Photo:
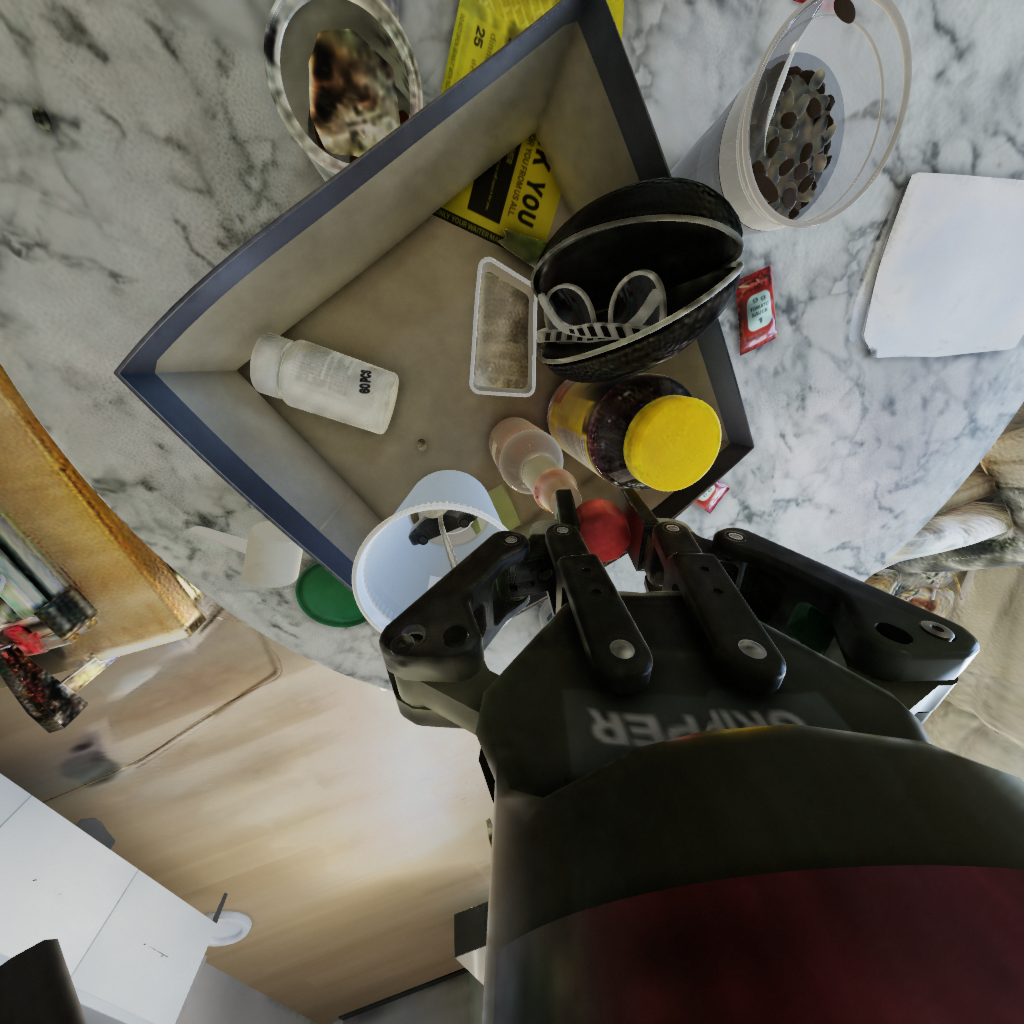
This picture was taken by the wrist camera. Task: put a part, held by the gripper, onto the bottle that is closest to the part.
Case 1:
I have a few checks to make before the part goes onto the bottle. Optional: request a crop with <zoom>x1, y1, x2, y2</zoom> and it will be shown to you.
<zoom>530, 480, 640, 590</zoom>
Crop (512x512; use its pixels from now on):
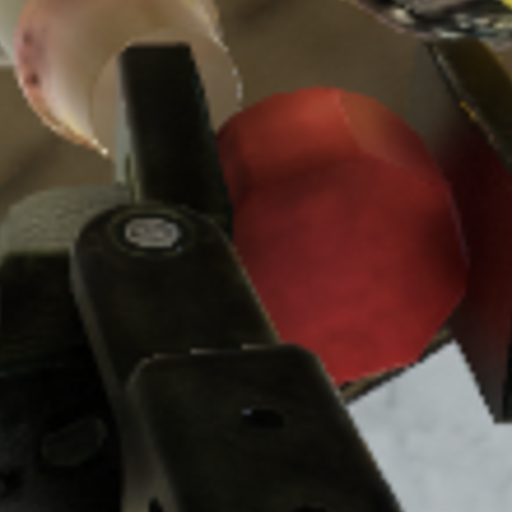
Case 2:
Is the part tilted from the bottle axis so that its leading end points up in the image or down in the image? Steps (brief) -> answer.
Leading end at [306, 200]
10 mm back along its center line: [326, 251]
If it were straight, that would be at [346, 243]
The difference has a component of 8.1 px down in the image
At about 9.78 px/mm, that's 8.1 / 9.78 = 0.8 mm
Its rear end leans asin(0.8 / 10) = 5° that way, so its leading end points up in the image
Final answer: Up
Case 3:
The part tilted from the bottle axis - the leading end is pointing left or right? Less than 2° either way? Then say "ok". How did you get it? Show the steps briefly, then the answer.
Leading end at [306, 200]
10 mm back along its center line: [326, 251]
If it were straight, that would be at [346, 243]
The difference has a component of 18.3 px left
At about 10.24 px/mm, that's 18.3 / 10.24 = 1.8 mm
Its rear end leans asin(1.8 / 10) = 10° that way, so its leading end points right
Final answer: Right
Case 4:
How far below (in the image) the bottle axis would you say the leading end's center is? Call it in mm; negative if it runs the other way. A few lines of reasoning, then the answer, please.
Leading end at [306, 200], bottle at [165, 102]
Gap along the axis ≈ 30.5 mm
Pushed straight on, it lands at [208, 96]
Its miss has a component of 4.4 px up in the image
Scale that way ≈ 8.15 px/mm
Offset = 4.4 / 8.15 = 0.5 mm
Final answer: -0.5
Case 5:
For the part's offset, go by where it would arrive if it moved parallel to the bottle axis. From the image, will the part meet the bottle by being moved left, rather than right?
Yes
